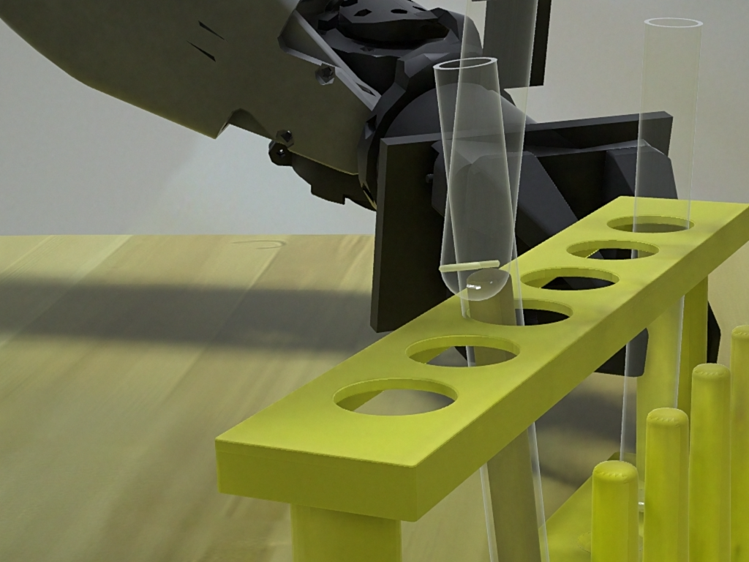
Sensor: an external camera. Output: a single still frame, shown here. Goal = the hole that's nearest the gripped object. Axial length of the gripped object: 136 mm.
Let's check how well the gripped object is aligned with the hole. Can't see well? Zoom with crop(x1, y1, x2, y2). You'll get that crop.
crop(290, 50, 650, 410)
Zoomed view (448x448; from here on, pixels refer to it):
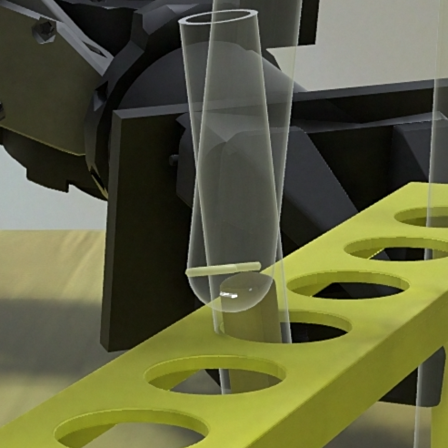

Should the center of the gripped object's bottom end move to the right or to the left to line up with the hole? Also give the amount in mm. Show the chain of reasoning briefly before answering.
Leading end at (226, 312), hole at (215, 374)
Gap along the axis ≈ 10.0 mm
Pushed straight in, it lands at (226, 371)
Its miss has a component of 11.6 px to the right
Scale that way ≈ 6.19 px/mm
Offset = 11.6 / 6.19 = 1.9 mm
Final answer: 1.9 mm left

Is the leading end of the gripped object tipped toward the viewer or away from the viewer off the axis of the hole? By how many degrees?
9° toward

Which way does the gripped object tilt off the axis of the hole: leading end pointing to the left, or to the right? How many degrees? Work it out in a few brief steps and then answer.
Leading end at (226, 312)
30 mm back along its center line: (245, 125)
If it were straight, that would be at (225, 127)
The difference has a component of 19.6 px to the right
At about 6.31 px/mm, that's 19.6 / 6.31 = 3.1 mm
Its upper end leans asin(3.1 / 30) = 6° that way, so its leading end points to the left
Final answer: 6° left

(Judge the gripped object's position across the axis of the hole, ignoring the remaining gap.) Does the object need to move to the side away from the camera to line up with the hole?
No

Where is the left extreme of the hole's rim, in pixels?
(143, 374)

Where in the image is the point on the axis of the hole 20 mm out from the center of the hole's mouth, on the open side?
(214, 253)

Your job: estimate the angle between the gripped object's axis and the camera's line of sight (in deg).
84

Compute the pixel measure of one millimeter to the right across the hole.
6.2

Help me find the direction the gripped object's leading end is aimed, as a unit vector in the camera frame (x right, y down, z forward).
[-0.09, 0.99, 0.10]

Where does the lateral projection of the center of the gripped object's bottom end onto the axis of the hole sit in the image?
(214, 314)

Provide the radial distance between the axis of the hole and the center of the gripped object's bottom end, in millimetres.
2.6

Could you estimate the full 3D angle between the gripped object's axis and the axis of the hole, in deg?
11
